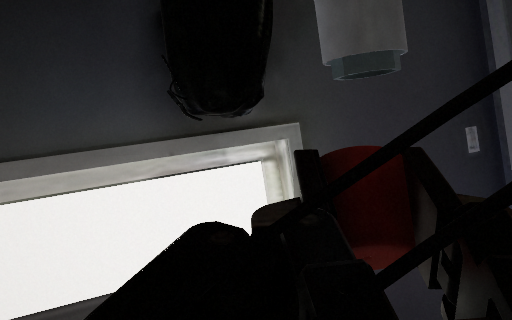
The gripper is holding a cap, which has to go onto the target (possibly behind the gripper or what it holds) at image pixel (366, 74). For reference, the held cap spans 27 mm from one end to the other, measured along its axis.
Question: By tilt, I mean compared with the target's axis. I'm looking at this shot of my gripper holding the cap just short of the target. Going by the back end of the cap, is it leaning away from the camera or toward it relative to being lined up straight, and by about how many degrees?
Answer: Toward the camera, 28°
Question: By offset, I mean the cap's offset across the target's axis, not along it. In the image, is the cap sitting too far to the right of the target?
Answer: No
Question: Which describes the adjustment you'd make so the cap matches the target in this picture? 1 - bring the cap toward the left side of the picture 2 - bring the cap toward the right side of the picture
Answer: 2
